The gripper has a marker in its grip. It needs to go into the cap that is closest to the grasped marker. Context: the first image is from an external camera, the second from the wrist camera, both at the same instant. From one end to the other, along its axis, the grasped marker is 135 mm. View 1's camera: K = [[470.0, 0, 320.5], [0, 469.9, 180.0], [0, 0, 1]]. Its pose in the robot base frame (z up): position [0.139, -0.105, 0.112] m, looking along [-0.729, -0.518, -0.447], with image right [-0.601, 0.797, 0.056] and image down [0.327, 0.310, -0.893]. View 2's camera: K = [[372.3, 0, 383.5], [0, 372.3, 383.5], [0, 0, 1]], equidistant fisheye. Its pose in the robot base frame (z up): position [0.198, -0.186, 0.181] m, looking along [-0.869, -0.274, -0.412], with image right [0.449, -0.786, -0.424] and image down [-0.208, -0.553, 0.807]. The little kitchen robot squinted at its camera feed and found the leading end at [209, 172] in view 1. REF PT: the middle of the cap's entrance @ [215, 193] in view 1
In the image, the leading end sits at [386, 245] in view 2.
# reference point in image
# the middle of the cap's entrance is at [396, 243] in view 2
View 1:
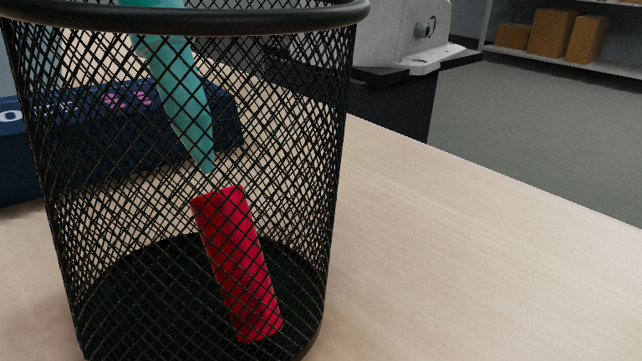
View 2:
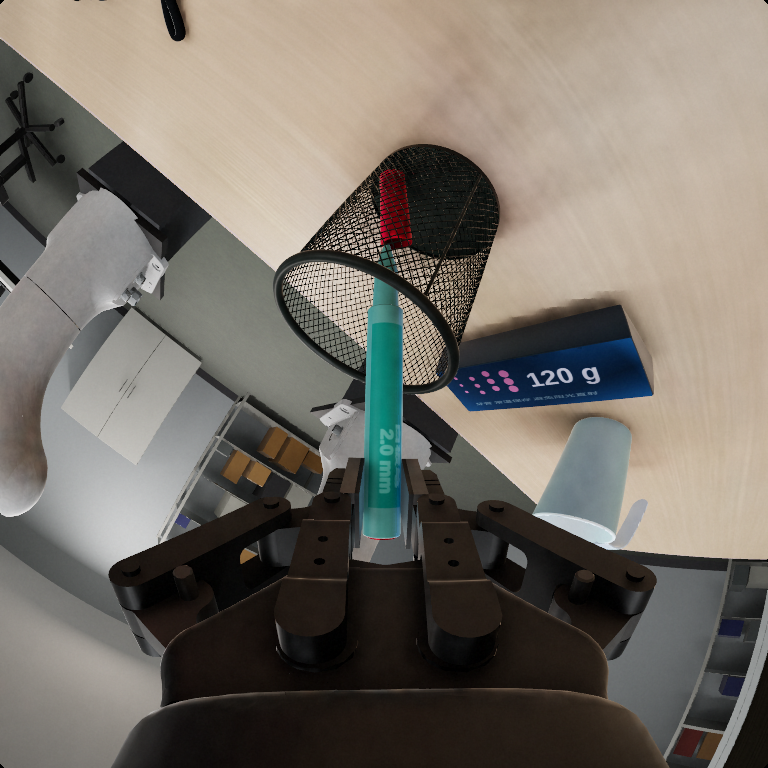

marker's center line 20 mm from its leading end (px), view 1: [185, 102]
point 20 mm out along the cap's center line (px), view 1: [194, 130]
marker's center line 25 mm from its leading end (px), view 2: [385, 290]
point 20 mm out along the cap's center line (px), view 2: [398, 279]
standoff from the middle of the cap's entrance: 4.8 mm
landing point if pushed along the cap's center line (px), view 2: [386, 236]
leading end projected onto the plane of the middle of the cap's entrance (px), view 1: [214, 189]
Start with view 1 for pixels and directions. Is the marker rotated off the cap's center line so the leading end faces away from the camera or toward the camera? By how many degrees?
away, 9 degrees
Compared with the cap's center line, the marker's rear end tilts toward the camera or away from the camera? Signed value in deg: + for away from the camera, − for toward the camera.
-9
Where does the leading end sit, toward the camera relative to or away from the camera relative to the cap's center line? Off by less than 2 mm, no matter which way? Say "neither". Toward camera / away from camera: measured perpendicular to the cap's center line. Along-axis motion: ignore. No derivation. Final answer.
toward
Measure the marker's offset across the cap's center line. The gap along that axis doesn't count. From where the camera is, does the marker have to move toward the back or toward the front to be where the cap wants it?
back
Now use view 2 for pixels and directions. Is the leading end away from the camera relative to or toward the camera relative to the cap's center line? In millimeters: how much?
toward, 9.8 mm
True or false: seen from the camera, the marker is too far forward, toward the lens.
True
